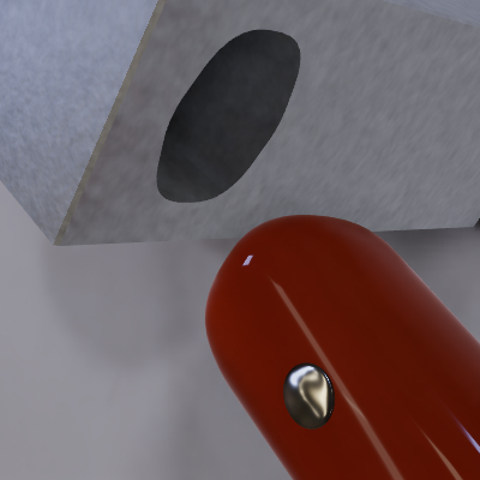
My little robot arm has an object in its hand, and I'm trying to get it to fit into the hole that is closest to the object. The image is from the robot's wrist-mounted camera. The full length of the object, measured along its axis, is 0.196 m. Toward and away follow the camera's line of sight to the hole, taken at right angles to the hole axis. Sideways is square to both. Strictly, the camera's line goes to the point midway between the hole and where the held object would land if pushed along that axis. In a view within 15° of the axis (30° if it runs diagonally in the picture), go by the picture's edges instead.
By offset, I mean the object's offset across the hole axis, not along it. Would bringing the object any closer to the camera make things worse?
Yes

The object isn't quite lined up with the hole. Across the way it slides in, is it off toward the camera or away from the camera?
toward

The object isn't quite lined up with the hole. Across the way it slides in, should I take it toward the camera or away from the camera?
away

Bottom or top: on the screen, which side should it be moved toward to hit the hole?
top

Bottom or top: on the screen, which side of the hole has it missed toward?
bottom

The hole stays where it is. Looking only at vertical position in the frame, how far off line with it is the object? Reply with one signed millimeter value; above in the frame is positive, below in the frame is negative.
-7.5 mm

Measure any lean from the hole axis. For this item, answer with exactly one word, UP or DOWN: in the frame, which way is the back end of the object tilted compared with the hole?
DOWN

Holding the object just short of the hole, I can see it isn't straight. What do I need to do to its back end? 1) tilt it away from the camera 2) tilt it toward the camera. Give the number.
1
